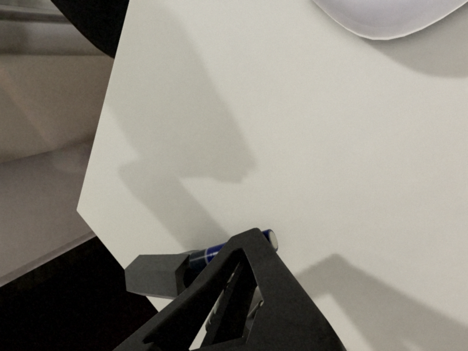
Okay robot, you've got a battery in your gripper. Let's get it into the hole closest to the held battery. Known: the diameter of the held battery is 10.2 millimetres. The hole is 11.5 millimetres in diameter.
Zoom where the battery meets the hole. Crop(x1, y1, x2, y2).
crop(130, 220, 230, 320)
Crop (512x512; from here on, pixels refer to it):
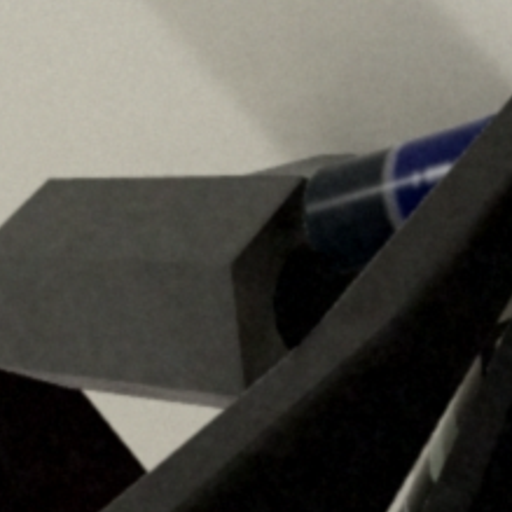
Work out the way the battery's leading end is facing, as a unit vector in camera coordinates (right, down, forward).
[-0.85, 0.35, 0.39]
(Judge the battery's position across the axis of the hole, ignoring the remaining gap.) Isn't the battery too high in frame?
Yes
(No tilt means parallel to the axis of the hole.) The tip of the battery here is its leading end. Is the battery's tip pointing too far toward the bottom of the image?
Yes
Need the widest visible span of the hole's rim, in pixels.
126 px
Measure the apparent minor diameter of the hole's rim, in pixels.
87 px
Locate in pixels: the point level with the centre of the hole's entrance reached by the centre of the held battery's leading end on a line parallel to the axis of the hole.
(305, 220)
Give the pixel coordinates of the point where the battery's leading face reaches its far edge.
(358, 225)
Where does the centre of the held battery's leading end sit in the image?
(326, 221)
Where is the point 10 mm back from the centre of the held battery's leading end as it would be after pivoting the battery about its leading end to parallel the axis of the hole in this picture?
(399, 222)
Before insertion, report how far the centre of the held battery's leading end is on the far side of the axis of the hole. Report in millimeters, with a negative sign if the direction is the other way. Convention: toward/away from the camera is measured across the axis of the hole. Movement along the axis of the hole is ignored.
-3
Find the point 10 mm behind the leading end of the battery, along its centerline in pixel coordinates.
(410, 197)
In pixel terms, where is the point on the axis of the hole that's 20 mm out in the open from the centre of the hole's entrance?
(469, 307)
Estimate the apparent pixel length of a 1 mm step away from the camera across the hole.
7.6
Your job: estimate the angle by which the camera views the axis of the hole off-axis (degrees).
42°
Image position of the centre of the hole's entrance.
(319, 298)
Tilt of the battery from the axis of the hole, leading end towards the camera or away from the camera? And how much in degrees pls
towards, 10°
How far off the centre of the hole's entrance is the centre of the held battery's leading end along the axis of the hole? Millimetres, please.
3 mm
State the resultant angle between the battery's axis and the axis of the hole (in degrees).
17°
